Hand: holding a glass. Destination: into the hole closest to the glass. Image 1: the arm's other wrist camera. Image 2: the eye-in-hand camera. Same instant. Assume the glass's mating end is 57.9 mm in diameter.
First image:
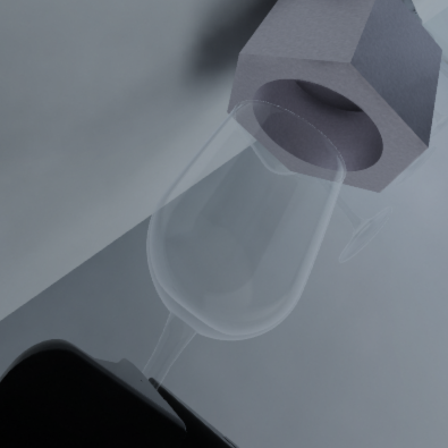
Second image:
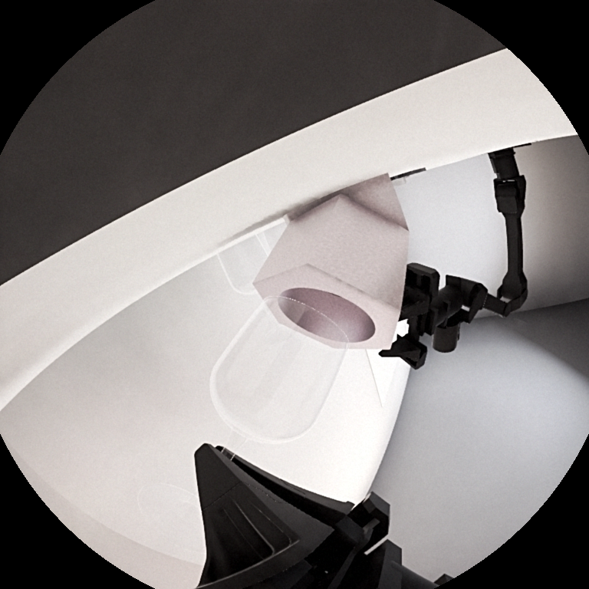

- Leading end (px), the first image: (287, 143)
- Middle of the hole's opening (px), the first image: (313, 128)
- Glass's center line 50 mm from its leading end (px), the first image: (215, 265)
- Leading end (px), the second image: (304, 326)
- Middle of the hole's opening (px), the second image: (325, 319)
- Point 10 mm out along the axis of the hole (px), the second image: (319, 334)
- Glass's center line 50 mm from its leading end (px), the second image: (257, 405)
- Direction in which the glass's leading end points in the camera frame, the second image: [0.48, -0.76, 0.44]
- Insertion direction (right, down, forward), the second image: [0.38, -0.80, 0.46]
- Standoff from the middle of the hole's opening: 9.2 mm
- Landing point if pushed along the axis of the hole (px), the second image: (310, 312)
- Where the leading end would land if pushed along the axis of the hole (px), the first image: (295, 126)

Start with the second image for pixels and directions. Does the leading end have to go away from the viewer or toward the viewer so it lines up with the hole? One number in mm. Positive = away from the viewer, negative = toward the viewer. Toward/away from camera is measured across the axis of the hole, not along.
1.0

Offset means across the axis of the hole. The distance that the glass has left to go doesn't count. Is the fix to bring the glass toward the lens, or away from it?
Away from the lens, 1.0 mm.

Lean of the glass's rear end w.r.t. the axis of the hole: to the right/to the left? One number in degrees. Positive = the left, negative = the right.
7

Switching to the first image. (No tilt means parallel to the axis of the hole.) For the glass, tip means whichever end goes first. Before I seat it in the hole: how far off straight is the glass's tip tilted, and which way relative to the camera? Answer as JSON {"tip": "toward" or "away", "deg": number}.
{"tip": "toward", "deg": 4}

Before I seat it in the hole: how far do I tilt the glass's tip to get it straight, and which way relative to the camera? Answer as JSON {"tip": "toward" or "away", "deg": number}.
{"tip": "away", "deg": 4}

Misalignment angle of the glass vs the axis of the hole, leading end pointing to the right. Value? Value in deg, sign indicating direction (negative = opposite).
5

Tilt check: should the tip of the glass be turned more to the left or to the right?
left
